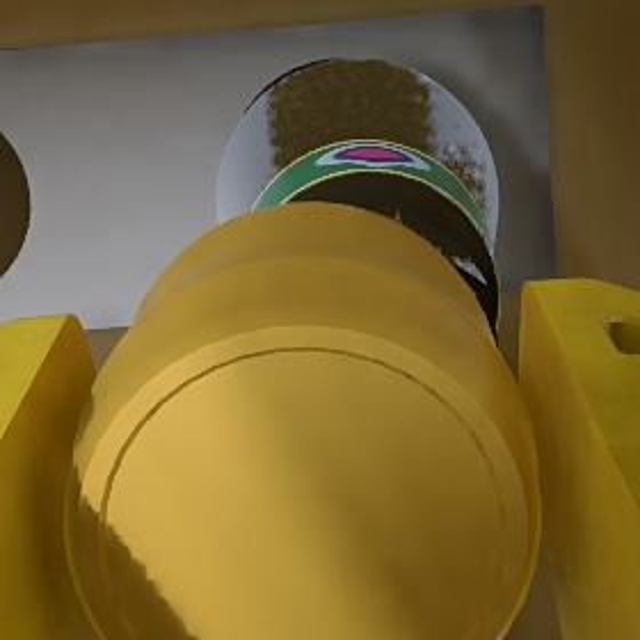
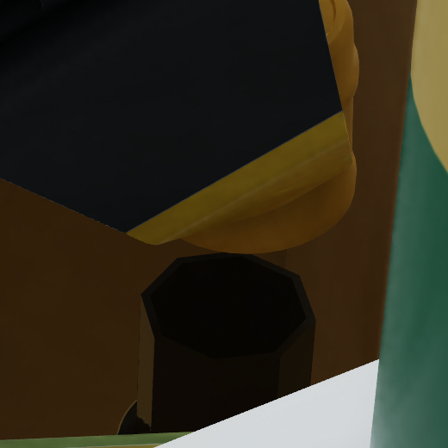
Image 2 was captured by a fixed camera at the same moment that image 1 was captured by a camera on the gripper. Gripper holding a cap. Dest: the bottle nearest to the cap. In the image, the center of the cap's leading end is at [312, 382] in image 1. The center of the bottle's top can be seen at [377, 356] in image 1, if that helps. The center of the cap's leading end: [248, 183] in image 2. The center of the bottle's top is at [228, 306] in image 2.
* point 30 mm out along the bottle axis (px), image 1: [386, 440]
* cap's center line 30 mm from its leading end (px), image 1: [305, 518]
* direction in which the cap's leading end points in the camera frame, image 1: [-0.05, -0.25, 0.97]
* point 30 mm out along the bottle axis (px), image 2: [236, 161]
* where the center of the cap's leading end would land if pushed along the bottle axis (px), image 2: [242, 280]
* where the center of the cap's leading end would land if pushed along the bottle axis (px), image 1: [316, 334]

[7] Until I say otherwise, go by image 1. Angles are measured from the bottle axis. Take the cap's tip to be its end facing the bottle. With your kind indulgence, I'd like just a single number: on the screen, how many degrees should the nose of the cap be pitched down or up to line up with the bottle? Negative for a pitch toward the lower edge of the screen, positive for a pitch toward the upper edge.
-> -3°

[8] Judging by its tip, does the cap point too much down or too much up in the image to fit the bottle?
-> up

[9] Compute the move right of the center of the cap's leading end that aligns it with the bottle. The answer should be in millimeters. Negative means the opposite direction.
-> +6.5

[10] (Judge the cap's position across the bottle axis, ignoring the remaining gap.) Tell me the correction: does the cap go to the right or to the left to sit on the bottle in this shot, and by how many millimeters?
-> To the right, 6.5 millimeters

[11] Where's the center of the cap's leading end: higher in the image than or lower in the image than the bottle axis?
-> higher
